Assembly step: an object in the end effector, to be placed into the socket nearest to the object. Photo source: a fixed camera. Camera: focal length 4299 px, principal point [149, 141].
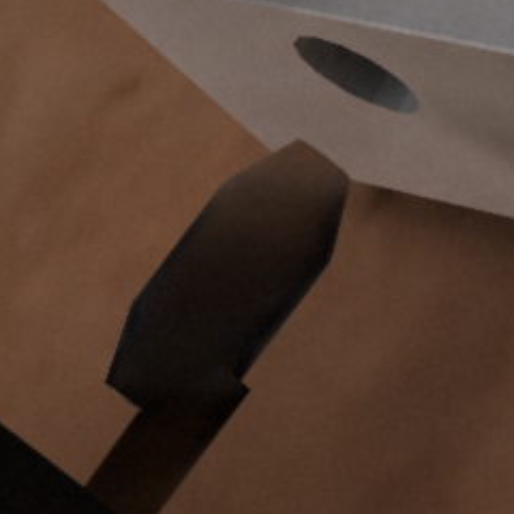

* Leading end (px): [323, 158]
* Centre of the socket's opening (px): [356, 75]
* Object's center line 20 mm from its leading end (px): [234, 279]
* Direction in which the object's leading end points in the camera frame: [0.59, -0.80, 0.09]
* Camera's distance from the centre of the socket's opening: 57.2 cm
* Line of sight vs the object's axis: 83°
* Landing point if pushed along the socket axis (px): [366, 81]

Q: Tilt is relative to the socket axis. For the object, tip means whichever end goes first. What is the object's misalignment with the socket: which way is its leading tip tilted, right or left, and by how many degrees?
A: Right, 7 degrees

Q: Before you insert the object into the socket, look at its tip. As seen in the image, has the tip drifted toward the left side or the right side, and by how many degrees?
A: The right side, 7 degrees

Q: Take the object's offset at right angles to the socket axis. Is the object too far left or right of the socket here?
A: right

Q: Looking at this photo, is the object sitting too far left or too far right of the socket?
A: It's sitting too far right.

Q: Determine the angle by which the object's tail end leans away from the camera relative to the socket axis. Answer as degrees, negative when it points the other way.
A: 8

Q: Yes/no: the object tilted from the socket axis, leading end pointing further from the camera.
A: No
